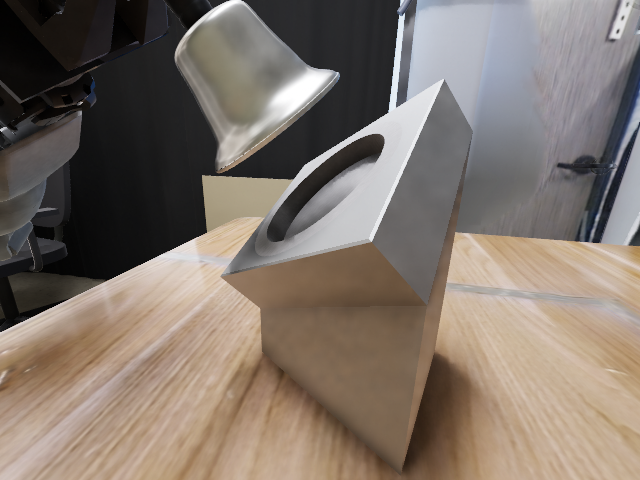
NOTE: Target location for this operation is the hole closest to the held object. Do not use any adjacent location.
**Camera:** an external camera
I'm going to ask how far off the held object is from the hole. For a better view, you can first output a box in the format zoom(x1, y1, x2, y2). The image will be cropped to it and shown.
zoom(70, 0, 440, 370)
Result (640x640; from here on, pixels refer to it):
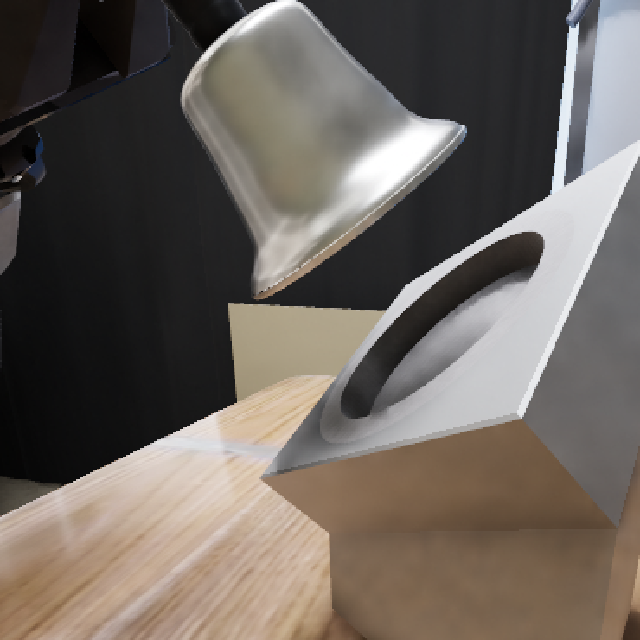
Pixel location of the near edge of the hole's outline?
(461, 356)
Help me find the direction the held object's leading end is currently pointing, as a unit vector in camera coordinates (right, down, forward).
[0.56, 0.69, 0.45]
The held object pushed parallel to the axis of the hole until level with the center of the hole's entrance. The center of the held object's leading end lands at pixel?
(435, 307)
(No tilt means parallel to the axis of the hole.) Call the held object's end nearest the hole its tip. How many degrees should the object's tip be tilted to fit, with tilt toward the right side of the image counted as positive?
5°
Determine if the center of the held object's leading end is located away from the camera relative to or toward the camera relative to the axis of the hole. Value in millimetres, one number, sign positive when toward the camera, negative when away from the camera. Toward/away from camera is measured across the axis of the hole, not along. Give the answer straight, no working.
-11.1
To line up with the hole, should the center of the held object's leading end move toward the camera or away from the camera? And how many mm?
toward, 11.1 mm
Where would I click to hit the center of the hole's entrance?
(433, 321)
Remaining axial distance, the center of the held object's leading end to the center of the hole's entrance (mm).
36.4 mm
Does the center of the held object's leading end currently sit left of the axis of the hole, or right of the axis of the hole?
right
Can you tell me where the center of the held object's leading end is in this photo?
(357, 216)
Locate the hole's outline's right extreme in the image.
(533, 231)
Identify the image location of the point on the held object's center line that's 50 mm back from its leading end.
(232, 45)
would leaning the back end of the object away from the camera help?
yes
